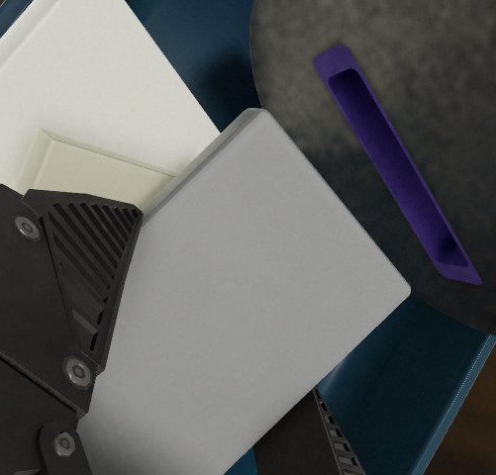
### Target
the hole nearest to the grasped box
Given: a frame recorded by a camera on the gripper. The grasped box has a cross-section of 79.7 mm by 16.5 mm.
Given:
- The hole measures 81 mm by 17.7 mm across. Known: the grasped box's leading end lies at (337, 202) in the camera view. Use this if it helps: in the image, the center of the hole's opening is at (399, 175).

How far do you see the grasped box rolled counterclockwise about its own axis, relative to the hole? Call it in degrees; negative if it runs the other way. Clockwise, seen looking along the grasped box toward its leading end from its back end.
-5.3

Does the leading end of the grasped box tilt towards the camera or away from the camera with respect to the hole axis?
Towards

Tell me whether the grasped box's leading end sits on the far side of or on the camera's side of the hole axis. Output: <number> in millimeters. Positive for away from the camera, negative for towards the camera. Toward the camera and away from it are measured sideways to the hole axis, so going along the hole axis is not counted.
-10.2

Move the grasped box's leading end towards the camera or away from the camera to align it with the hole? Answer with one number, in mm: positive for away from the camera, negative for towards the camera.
10.2

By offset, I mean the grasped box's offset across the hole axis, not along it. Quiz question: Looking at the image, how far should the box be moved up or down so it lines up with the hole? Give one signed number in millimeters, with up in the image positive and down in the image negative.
-6.7 mm

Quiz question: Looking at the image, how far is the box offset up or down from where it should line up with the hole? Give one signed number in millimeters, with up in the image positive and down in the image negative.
+6.7 mm

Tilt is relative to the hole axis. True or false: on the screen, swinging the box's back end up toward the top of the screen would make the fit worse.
False

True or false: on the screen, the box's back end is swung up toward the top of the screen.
False

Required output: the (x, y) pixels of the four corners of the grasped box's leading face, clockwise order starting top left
(250, 104), (266, 105), (416, 290), (390, 274)

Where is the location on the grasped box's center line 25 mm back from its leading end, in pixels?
(279, 258)

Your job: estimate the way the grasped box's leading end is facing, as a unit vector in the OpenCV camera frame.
[0.72, -0.69, 0.00]

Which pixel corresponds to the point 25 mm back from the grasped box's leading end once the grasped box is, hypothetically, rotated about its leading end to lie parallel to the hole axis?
(278, 253)

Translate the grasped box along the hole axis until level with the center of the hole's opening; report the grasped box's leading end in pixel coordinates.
(398, 149)

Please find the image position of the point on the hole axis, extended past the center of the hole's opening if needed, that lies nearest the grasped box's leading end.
(342, 226)

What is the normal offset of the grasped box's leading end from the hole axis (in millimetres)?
12.2
